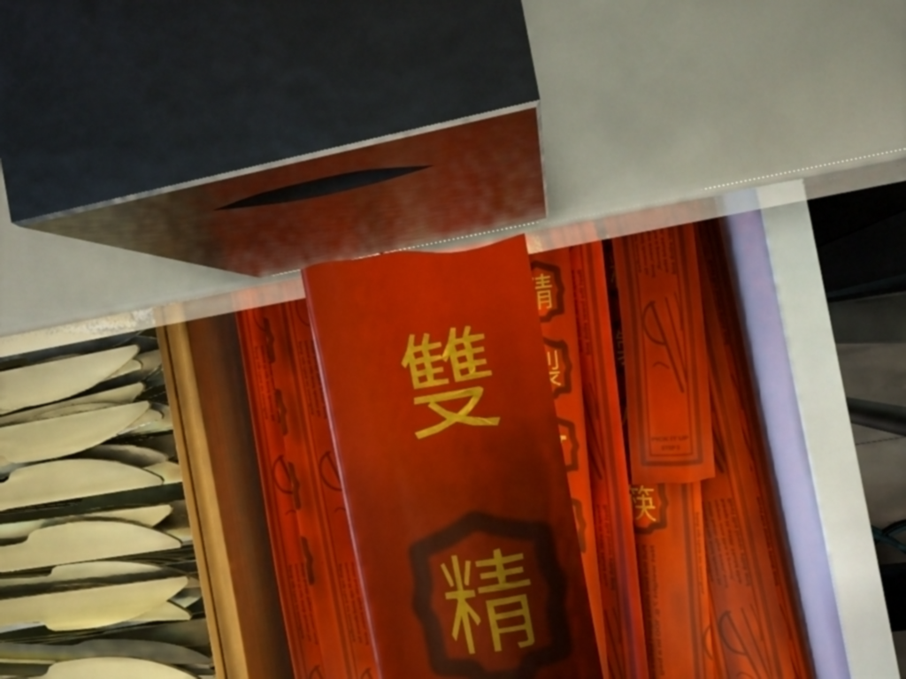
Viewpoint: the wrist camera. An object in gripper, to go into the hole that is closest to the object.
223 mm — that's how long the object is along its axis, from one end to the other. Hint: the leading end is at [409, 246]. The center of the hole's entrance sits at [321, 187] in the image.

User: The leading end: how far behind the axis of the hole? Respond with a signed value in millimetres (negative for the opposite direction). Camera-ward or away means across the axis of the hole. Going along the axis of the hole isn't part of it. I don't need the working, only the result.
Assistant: -9.9

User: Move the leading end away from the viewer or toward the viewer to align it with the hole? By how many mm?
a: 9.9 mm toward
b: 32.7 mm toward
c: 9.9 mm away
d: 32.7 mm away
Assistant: c

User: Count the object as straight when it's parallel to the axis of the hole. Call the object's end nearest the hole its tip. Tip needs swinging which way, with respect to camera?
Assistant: Away from the camera.

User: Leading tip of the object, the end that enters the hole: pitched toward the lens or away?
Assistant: Toward the lens
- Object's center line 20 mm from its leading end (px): [440, 412]
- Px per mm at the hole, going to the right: 7.7
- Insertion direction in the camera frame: [-0.18, -0.98, 0.03]

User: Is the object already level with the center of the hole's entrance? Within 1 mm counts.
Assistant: No
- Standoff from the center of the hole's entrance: 11.2 mm
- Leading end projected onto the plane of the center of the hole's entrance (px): [392, 153]
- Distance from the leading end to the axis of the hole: 13.6 mm
